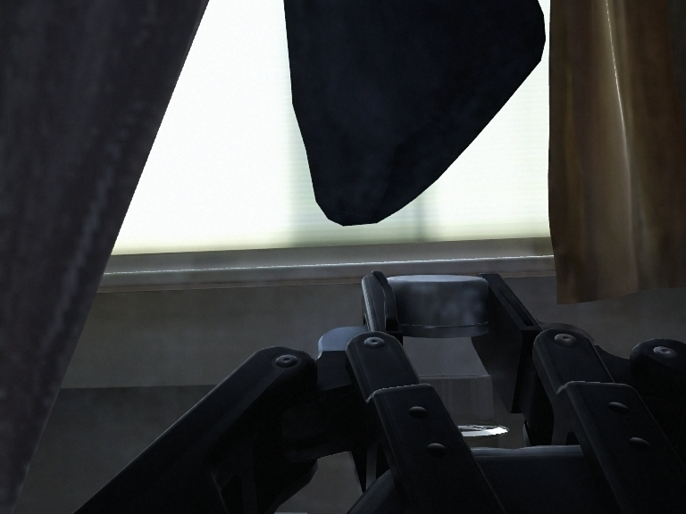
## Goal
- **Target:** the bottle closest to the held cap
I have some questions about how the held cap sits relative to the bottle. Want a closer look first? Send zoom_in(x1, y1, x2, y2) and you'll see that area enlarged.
zoom_in(340, 230, 560, 450)
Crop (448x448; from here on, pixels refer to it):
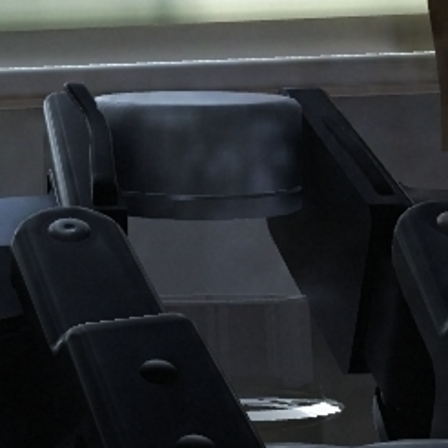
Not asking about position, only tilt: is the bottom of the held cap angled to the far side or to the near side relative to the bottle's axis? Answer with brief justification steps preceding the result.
If it were straight, the held cap would be seen about 92° from end-on
It's seen about 81° from end-on
Its upper end leans 92 - 81 = 11° to the near side, so its bottom points to the far side
=> Far side
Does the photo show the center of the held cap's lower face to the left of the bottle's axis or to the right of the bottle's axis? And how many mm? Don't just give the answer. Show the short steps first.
Bottom at (192,203), bottle at (215,297)
Gap along the axis ≈ 12.1 mm
Pushed straight on, it lands at (196,296)
Its miss has a component of 19.0 px left
Scale that way ≈ 7.8 px/mm
Offset = 19.0 / 7.8 = 2.4 mm
=> 2.4 mm left
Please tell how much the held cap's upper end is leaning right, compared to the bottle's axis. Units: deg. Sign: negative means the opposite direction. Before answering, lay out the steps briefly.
Bottom at (192,203)
10 mm back along its center line: (192,128)
If it were straight, that would be at (189,128)
The difference has a component of 3.1 px right
At about 7.57 px/mm, that's 3.1 / 7.57 = 0.4 mm
Its upper end leans asin(0.4 / 10) = 2° that way, so its bottom points left
=> 2
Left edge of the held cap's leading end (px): (85,201)
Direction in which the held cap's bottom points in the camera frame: [0.01, 1.00, 0.03]
